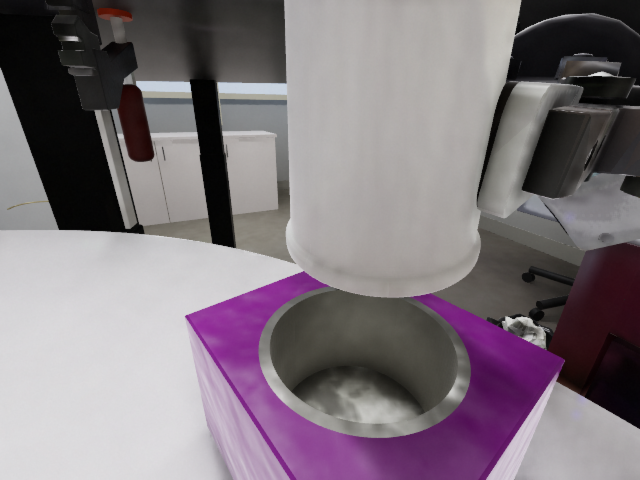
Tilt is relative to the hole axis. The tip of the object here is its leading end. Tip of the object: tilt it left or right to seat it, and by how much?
Left by 2°
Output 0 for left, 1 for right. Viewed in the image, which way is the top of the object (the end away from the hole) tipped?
0
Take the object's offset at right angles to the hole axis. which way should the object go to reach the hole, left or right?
left
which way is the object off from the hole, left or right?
right
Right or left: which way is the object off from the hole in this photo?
It's off to the right.
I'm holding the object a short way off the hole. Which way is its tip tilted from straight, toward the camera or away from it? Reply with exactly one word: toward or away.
away
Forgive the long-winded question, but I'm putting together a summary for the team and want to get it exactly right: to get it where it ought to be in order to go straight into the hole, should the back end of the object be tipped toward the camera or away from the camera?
Away
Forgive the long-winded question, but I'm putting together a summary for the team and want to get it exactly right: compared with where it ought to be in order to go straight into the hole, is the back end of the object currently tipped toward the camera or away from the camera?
Toward
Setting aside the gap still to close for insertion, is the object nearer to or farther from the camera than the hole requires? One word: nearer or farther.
farther
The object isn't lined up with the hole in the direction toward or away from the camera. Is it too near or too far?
Too far
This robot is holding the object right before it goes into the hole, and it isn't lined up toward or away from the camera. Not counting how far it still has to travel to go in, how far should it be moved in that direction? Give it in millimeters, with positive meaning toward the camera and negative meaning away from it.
+3.6 mm
